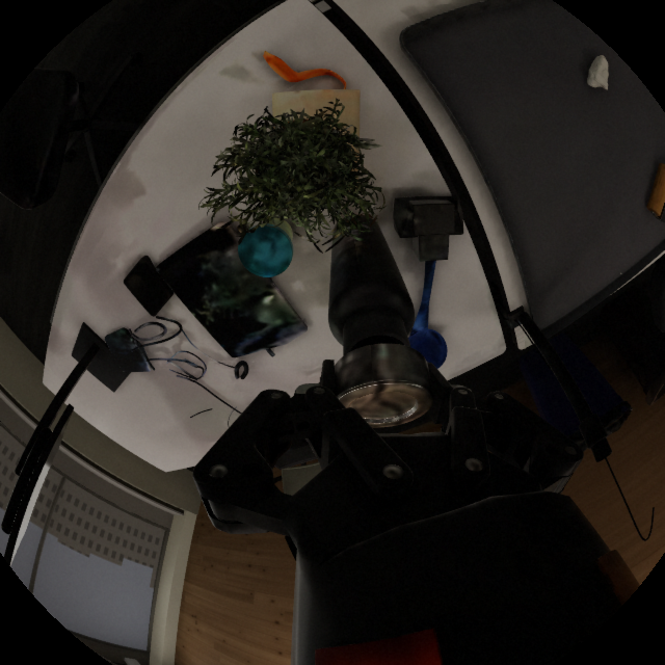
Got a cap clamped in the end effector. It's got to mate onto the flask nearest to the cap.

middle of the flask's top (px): (378, 359)
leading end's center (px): (380, 373)
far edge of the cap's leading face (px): (383, 395)
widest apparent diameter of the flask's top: 69 px
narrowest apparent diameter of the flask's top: 49 px
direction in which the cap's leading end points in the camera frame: [0.02, -0.74, 0.67]
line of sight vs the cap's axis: 57°
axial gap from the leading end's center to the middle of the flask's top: 2.6 cm
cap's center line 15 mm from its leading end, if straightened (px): (383, 393)
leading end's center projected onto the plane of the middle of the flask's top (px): (375, 343)
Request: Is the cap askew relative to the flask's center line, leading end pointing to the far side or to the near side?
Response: near side
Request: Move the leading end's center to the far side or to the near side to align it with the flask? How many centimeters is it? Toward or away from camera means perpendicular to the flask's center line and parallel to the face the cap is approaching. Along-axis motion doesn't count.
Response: 1.4 cm to the far side
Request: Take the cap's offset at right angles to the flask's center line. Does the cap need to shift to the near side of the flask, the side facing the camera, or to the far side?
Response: far
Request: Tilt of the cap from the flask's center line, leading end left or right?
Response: right
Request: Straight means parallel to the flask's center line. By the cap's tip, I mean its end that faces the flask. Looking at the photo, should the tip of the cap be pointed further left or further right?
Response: It should be pointed further left.
